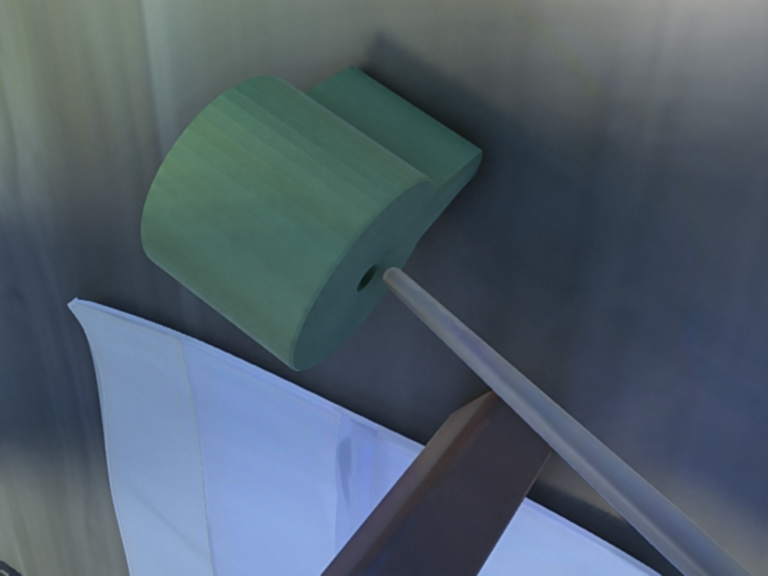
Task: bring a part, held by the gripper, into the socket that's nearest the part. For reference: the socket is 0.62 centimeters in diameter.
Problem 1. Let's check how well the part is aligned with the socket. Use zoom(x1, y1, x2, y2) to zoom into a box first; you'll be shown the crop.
zoom(350, 200, 530, 380)
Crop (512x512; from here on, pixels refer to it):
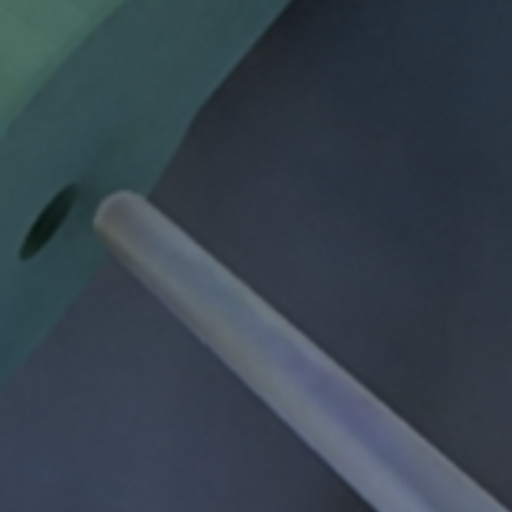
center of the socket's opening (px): [49, 221]
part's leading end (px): [104, 204]
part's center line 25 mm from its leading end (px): [383, 458]
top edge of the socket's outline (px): [77, 182]
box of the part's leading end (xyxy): [82, 180, 126, 227]
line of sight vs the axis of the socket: 76.3 degrees
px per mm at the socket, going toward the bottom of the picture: 15.5
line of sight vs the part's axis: 68.9 degrees
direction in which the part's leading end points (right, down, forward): [-0.69, -0.64, 0.35]
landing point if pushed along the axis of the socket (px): [84, 189]
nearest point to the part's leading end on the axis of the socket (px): [70, 237]
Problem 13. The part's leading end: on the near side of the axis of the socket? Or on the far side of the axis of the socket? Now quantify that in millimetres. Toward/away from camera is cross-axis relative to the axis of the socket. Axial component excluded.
far side, 2.6 mm
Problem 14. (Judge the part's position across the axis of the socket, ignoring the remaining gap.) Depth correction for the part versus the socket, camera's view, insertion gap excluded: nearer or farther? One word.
nearer
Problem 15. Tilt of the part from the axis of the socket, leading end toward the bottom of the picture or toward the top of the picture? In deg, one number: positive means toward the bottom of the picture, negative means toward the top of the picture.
-6.5
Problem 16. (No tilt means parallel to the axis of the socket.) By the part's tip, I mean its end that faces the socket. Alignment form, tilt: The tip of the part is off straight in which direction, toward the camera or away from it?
The tip is off straight by 8.3° away from the camera.
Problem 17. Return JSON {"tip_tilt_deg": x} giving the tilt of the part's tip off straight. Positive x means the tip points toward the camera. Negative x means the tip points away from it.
{"tip_tilt_deg": -8.3}
